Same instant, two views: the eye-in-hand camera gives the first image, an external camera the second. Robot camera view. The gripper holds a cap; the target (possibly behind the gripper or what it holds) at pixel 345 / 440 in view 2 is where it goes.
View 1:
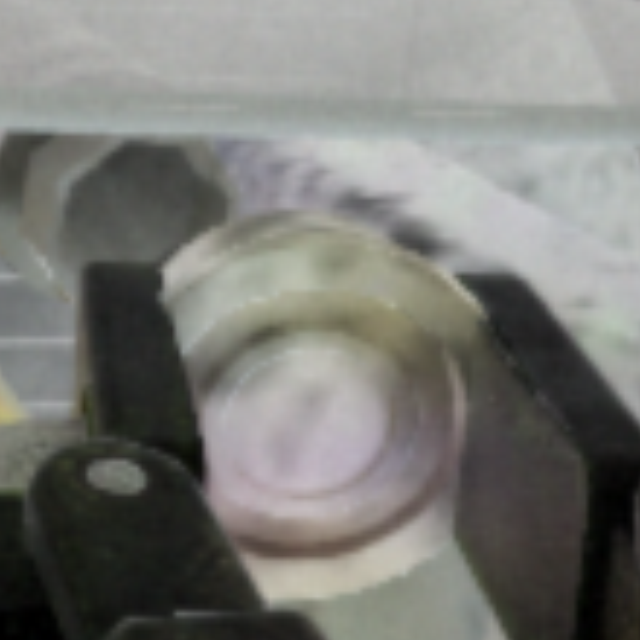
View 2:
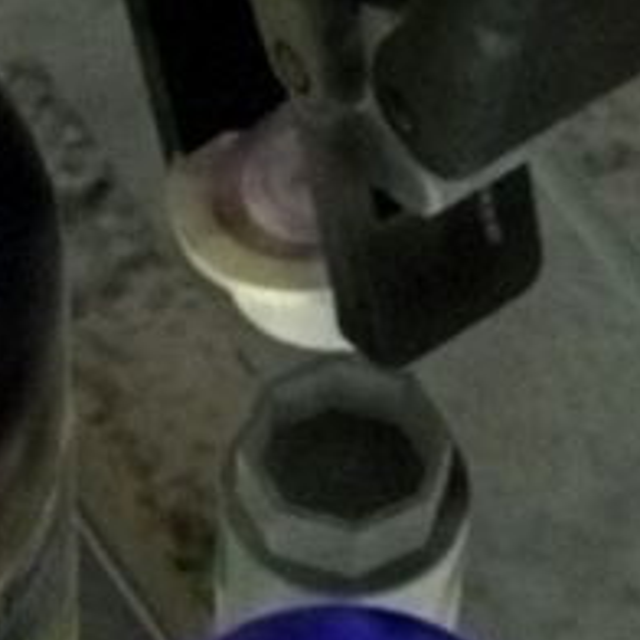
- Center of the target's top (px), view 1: [144, 226]
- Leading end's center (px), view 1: [282, 347]
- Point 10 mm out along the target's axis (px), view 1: [179, 258]
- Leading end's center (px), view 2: [362, 247]
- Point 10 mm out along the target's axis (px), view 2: [349, 390]
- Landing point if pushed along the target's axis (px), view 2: [348, 432]
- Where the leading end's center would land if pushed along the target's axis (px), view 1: [139, 219]

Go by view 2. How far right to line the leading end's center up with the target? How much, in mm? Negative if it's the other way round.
0

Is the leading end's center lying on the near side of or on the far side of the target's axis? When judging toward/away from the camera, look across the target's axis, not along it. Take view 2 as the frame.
Far side

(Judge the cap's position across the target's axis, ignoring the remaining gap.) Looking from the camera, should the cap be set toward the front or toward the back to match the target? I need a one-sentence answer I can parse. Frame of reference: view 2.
It should be set toward the front.

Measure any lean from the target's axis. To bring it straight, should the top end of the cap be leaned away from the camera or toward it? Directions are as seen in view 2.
Lean it 7 degrees toward the camera.

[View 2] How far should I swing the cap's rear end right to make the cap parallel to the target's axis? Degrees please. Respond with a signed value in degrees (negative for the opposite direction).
16

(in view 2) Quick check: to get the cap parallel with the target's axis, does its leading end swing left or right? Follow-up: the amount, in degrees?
Left, 16°

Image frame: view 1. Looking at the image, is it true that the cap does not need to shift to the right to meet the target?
No

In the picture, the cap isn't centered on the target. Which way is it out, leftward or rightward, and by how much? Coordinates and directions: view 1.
Leftward, 1 mm

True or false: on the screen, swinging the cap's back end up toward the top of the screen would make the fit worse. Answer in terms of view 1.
False

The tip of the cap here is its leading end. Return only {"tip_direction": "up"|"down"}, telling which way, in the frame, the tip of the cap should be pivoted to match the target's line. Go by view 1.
{"tip_direction": "down"}
